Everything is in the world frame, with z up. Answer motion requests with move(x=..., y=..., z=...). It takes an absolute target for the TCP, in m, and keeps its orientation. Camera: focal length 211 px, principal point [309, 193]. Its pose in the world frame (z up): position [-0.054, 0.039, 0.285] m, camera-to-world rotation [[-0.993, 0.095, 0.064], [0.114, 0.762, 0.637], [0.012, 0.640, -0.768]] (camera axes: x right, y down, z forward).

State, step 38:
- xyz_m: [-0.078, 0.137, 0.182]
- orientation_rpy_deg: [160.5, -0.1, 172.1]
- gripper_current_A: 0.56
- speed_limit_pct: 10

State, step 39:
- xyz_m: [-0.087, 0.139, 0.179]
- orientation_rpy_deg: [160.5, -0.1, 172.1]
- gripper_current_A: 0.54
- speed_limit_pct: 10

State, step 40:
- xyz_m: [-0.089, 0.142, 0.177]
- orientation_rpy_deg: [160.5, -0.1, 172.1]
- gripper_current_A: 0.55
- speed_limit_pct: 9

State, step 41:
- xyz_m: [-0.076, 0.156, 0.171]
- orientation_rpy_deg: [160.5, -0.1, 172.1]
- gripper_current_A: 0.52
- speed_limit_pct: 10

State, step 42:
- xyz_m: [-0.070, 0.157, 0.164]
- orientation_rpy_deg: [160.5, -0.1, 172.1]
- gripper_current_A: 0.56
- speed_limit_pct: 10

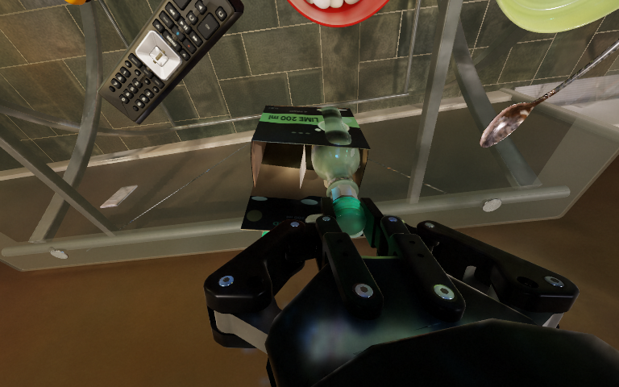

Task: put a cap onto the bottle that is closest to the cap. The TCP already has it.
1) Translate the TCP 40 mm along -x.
move(x=-0.110, y=0.157, z=0.164)

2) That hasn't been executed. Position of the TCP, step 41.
[-0.076, 0.156, 0.171]
